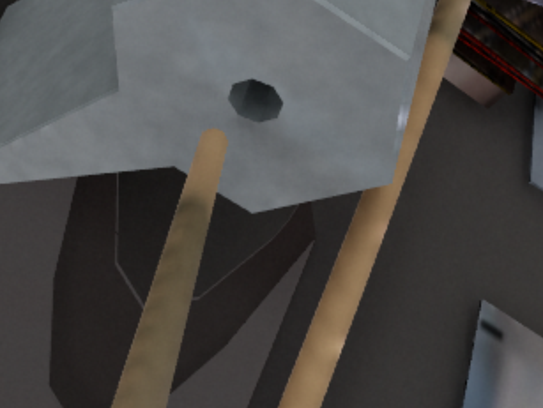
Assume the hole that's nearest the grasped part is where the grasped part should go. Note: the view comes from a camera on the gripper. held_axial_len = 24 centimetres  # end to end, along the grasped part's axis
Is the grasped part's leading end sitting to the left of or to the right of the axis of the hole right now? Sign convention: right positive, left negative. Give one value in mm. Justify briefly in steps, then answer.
Leading end at [215, 136], hole at [255, 101]
Gap along the axis ≈ 6.9 mm
Pushed straight in, it lands at [230, 94]
Its miss has a component of 25.7 px left
Scale that way ≈ 9.01 px/mm
Offset = 25.7 / 9.01 = 2.9 mm
Final answer: -2.9
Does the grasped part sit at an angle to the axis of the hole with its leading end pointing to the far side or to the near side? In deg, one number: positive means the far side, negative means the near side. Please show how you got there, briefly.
If it were straight, the grasped part would be seen about 46° from end-on
It's seen about 33° from end-on
Its rear end leans 46 - 33 = 13° to the near side, so its leading end points to the far side
Final answer: 13
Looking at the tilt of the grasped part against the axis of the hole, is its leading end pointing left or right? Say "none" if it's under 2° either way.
left
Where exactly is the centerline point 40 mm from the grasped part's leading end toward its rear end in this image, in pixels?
[144, 385]
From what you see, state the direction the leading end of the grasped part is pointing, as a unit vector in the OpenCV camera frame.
[0.13, -0.63, 0.77]
